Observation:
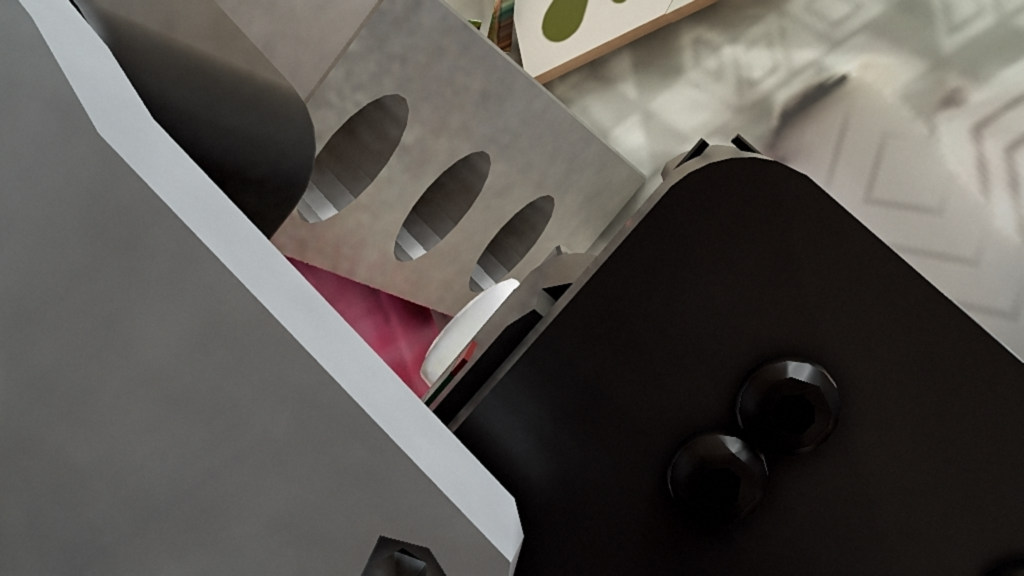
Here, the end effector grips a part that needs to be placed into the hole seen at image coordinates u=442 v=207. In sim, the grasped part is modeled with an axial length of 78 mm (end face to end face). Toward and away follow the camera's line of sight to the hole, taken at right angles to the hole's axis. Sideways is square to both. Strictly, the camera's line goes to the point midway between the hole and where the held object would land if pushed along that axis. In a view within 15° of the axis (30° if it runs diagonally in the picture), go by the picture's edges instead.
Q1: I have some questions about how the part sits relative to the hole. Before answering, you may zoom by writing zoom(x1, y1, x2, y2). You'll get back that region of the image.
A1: zoom(250, 10, 660, 420)
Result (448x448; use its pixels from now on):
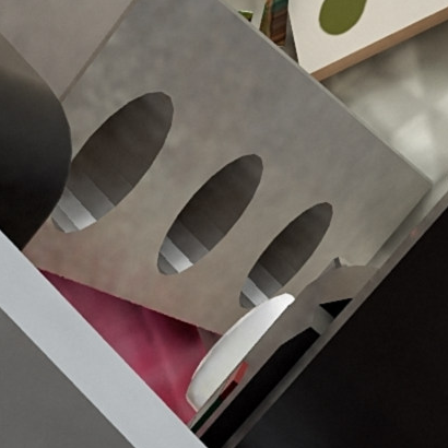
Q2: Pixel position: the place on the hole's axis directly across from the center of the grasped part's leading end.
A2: [274, 279]
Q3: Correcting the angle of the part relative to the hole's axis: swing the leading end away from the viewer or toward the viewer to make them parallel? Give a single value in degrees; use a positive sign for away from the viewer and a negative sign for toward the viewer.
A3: 10
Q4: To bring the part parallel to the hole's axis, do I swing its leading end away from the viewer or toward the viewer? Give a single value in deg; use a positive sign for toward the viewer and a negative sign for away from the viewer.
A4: -10
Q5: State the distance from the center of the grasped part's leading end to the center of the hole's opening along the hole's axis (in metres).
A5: 0.0185 m
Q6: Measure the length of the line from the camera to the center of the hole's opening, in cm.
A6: 17.8 cm
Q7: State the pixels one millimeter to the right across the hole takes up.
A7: 5.8
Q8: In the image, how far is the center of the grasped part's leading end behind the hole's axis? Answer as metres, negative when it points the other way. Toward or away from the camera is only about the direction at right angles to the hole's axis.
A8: 0.0055
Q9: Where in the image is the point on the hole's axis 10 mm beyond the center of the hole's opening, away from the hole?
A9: [243, 249]
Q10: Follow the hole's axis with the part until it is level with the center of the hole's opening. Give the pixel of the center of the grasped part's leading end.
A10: [173, 277]
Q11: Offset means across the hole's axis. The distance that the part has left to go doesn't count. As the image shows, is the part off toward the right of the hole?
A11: No
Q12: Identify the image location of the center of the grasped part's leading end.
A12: [233, 342]
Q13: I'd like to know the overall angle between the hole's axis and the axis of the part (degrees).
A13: 10°
